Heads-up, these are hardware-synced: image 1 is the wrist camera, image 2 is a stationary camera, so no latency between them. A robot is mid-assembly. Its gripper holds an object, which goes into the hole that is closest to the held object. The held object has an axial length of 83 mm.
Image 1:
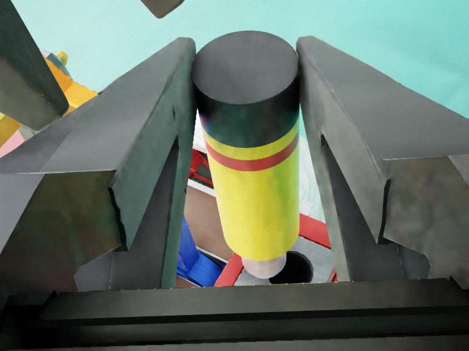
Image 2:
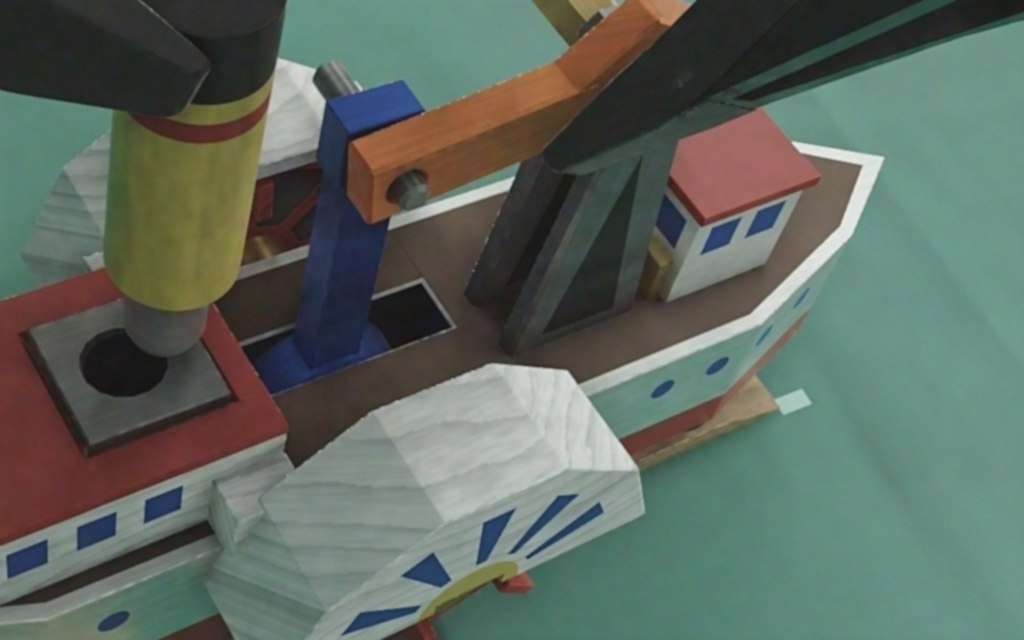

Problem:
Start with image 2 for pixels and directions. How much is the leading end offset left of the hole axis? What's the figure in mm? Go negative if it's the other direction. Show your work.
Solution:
Leading end at (163, 328), hole at (123, 362)
Gap along the axis ≈ 2.8 mm
Pushed straight in, it lands at (162, 338)
Its miss has a component of 37.2 px right
Scale that way ≈ 5.95 px/mm
Offset = 37.2 / 5.95 = 6.3 mm
So: -6.3
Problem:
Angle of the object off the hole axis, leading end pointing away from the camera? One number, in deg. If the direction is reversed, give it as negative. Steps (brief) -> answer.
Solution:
If it were straight, the object would be seen about 37° from end-on
It's seen about 34° from end-on
Its tail end leans 37 - 34 = 3° closer to the camera, so its leading end points farther from the camera
So: 3
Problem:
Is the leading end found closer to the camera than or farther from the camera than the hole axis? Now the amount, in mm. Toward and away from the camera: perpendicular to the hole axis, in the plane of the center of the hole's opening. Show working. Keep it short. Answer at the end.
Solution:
Image 2: leading end at (163, 328), hole at (123, 362)
Image 1: leading end at (264, 262), hole at (290, 271)
Let g be the gap along the axis, d the offset away from image 2's camera, and s the offset to the right in image 2
s ≈ 6.2 mm
In image 2 it looks 5.9 mm out along the axis: 0.58 g + 0.81 d - 0.02 s = 5.9
In image 1 it looks 3.3 mm out along the axis: 0.42 g - 0.49 d + 0.77 s = 3.3
Solving: g = 2.8 mm, d = 5.4 mm
So: 5.4 mm farther
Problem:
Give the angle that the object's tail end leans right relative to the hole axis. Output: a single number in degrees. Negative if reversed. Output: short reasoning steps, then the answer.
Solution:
Leading end at (163, 328)
50 mm back along its center line: (186, 139)
If it were straight, that would be at (177, 128)
The difference has a component of 10.0 px right
At about 6.86 px/mm, that's 10.0 / 6.86 = 1.5 mm
Its tail end leans asin(1.5 / 50) = 2° that way, so its leading end points left
So: 2
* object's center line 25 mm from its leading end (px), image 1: (260, 220)
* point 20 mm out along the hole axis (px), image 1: (288, 242)
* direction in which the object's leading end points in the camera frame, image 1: [0.09, 0.60, 0.79]
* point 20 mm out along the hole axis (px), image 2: (126, 289)
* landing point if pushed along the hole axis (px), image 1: (265, 266)
